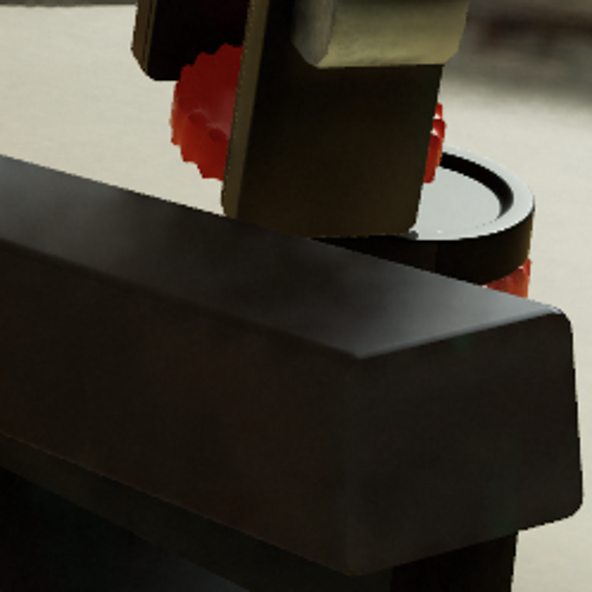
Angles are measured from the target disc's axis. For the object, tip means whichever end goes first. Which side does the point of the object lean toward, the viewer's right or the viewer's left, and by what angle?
The viewer's left, 2.6°
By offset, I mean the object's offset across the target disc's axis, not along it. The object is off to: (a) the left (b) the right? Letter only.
a
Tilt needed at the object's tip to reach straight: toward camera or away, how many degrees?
Toward, 6.3°
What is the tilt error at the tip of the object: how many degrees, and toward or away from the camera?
6.3° away from the camera
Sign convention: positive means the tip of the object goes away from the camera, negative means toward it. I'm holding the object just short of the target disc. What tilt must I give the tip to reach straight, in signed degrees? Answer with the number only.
-6.3
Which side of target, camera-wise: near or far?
Near.
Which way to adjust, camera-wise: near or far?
Far.
